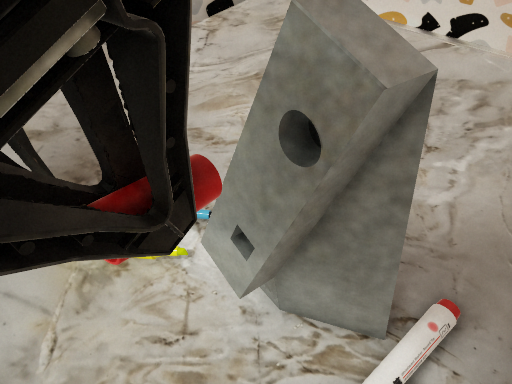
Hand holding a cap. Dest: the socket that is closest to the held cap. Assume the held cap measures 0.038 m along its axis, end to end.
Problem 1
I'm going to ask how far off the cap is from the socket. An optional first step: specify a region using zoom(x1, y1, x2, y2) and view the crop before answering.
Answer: zoom(100, 10, 370, 280)
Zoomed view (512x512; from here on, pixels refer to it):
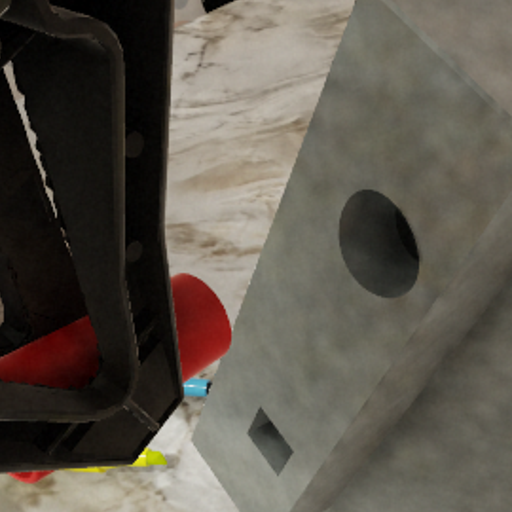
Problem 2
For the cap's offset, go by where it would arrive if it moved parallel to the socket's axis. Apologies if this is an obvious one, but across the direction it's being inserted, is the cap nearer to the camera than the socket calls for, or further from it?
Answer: further
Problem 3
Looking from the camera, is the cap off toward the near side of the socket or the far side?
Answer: Far side
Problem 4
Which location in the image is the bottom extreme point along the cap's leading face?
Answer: (220, 357)
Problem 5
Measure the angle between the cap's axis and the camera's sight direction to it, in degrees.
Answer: 56
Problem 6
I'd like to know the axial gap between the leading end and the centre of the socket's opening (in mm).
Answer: 38.2
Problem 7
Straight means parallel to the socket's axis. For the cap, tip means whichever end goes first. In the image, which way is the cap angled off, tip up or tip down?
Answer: Tip up
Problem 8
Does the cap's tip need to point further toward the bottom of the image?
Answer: Yes
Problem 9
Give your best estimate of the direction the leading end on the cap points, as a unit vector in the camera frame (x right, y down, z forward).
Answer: [0.64, -0.44, 0.63]
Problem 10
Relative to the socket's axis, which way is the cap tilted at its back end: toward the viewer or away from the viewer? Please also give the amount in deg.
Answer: 8° toward
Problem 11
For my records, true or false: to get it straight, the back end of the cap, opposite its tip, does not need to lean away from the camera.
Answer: False
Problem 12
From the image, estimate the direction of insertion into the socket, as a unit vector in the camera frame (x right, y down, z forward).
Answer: [0.76, -0.36, 0.54]
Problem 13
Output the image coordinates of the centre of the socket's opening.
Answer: (376, 246)
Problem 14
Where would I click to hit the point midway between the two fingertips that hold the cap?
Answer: (104, 395)
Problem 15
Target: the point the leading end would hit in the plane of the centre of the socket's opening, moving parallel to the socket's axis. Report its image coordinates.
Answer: (363, 247)
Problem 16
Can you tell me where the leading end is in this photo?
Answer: (198, 316)
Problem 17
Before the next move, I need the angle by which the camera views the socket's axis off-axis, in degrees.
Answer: 49
